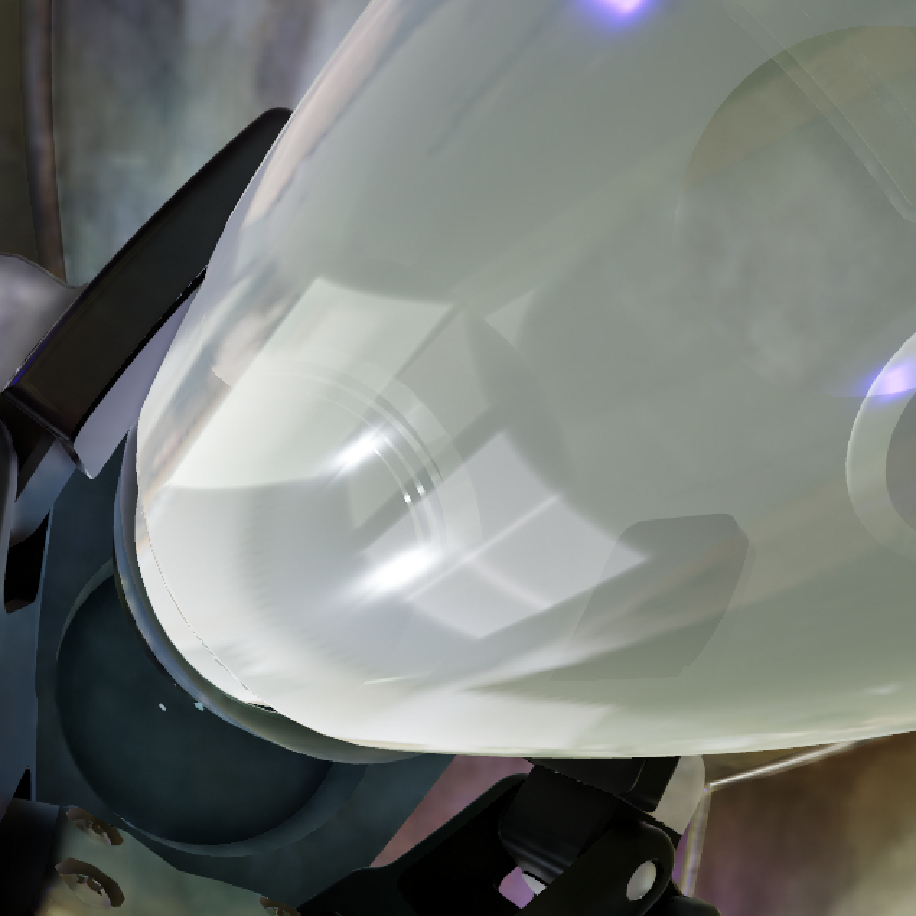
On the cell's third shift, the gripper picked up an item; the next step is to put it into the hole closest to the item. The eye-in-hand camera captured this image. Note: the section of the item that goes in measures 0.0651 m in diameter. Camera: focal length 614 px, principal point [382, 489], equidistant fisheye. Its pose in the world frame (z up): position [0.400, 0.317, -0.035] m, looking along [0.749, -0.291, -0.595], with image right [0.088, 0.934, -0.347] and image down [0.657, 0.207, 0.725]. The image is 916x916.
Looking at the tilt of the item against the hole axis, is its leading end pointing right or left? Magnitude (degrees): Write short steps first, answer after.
Leading end at [281, 557]
50 mm back along its center line: [452, 467]
If it were straight, that would be at [436, 427]
The difference has a component of 16.2 px right
At about 7.28 px/mm, that's 16.2 / 7.28 = 2.2 mm
Its tail end leans asin(2.2 / 50) = 3° that way, so its leading end points left
So: Left, 3°
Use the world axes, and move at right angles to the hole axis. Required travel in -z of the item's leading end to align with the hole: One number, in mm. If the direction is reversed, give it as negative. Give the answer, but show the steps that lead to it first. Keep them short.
Move right ≈ -3.9 mm, along [0.56, 0.73, -0.40]
Move down in the image ≈ 22.6 mm, along [0.24, 0.32, 0.92]
z: -3.9 × -0.4 + 22.6 × 0.92 = 22.4 mm
So: -22.4
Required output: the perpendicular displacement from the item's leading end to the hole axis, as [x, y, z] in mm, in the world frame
[3.3, 4.4, 22.3]
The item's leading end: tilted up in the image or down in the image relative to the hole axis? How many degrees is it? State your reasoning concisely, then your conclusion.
Leading end at [281, 557]
50 mm back along its center line: [452, 467]
If it were straight, that would be at [436, 427]
The difference has a component of 33.6 px down in the image
At about 7.27 px/mm, that's 33.6 / 7.27 = 4.6 mm
Its tail end leans asin(4.6 / 50) = 5° that way, so its leading end points up in the image
So: Up, 5°
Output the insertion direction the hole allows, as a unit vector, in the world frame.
[0.79, -0.61, 0.00]
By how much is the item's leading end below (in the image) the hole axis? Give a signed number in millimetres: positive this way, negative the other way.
-22.6
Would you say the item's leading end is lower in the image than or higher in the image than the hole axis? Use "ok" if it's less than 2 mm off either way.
Higher
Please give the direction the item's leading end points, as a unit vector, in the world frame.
[0.74, -0.67, -0.07]
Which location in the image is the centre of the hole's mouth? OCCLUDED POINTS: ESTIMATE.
[229, 685]
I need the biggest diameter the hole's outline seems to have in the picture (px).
341 px
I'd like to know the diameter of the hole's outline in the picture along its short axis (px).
318 px
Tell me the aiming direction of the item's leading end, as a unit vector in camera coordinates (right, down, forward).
[-0.53, 0.30, 0.79]
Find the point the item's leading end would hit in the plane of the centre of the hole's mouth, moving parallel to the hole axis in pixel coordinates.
[256, 577]
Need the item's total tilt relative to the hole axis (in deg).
6°
